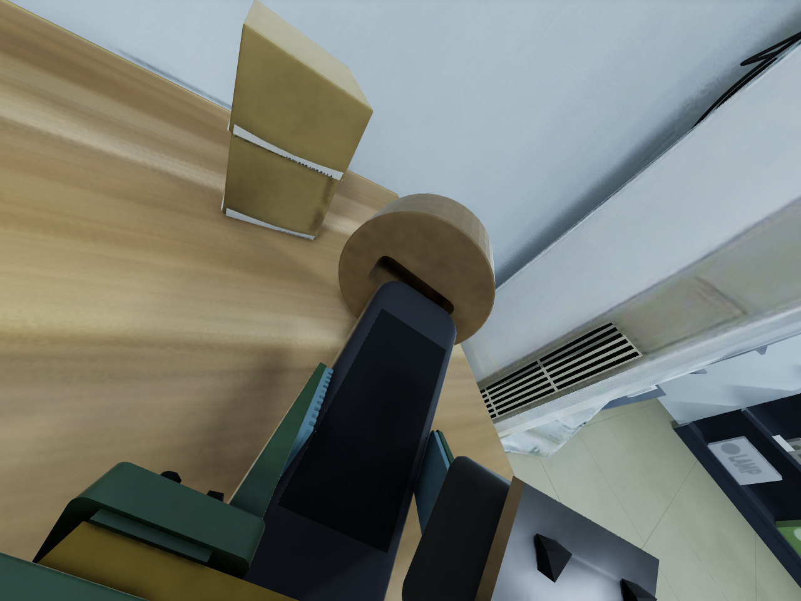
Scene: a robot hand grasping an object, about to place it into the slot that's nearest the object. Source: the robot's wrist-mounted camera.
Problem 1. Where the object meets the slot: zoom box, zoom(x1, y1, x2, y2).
zoom(190, 111, 680, 601)
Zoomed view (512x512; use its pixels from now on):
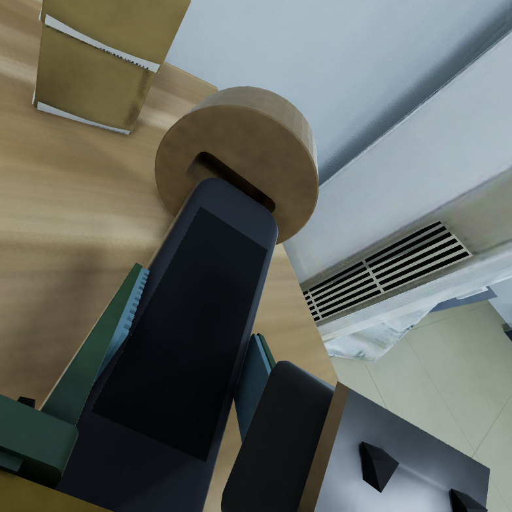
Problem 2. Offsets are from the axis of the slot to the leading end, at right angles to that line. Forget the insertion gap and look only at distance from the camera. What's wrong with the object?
Too far from the camera.
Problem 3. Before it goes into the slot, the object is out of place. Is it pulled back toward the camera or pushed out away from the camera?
Pushed out
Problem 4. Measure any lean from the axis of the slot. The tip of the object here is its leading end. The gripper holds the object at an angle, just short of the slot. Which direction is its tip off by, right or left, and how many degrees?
Right, 2 degrees
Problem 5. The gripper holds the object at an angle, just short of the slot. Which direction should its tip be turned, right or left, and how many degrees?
Left, 2 degrees
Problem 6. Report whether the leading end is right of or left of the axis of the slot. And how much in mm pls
Right, 8.3 mm
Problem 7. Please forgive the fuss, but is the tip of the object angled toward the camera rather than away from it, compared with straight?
Yes
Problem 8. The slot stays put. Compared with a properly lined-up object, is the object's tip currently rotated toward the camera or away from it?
The tip is rotated 16° toward the camera.
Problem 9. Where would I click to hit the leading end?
[239, 199]
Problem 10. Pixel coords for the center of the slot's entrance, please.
[230, 189]
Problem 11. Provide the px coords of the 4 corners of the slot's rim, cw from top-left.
[202, 147], [280, 205], [255, 227], [182, 174]
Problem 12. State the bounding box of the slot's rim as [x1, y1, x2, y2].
[182, 147, 280, 227]
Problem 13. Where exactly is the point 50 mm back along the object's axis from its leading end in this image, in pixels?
[212, 263]
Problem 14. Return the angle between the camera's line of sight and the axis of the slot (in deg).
35°
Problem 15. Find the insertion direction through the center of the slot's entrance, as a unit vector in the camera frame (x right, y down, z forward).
[0.26, -0.55, 0.79]
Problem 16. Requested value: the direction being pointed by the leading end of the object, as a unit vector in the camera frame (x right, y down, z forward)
[0.35, -0.72, 0.60]
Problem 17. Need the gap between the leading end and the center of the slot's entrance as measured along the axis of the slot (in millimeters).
4.3 mm
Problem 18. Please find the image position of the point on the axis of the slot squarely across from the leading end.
[229, 193]
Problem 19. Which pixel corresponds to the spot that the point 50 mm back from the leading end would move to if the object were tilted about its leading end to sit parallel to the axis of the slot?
[220, 252]
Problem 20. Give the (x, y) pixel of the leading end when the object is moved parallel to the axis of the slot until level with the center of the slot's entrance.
[240, 196]
